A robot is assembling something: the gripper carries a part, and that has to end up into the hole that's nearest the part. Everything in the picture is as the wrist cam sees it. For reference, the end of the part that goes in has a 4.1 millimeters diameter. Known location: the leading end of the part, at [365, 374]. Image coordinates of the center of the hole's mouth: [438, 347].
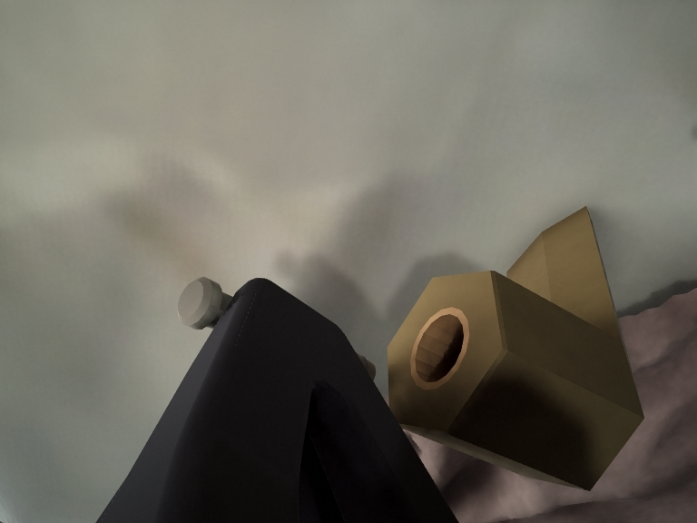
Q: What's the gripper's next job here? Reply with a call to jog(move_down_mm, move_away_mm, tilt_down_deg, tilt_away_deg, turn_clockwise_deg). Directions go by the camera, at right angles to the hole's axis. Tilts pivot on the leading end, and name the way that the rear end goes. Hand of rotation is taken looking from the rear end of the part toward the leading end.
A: jog(-6.8, -8.9, 1, 17, 0)

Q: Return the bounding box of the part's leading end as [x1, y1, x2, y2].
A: [353, 359, 377, 388]

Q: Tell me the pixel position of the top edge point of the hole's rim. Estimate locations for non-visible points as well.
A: [452, 314]

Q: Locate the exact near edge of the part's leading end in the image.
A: [375, 379]

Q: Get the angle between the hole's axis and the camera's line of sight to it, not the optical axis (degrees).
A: 55°

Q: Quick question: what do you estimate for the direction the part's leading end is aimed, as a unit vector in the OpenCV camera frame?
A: [0.64, 0.37, 0.67]

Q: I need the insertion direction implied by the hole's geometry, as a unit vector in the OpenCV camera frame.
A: [0.81, 0.40, 0.43]

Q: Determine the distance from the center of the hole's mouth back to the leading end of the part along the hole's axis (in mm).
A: 2.9 mm

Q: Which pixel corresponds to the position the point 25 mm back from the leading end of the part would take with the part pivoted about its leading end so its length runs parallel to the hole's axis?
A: [196, 302]

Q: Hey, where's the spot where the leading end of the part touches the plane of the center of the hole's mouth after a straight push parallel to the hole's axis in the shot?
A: [382, 381]

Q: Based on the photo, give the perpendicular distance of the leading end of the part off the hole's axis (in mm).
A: 11.2 mm
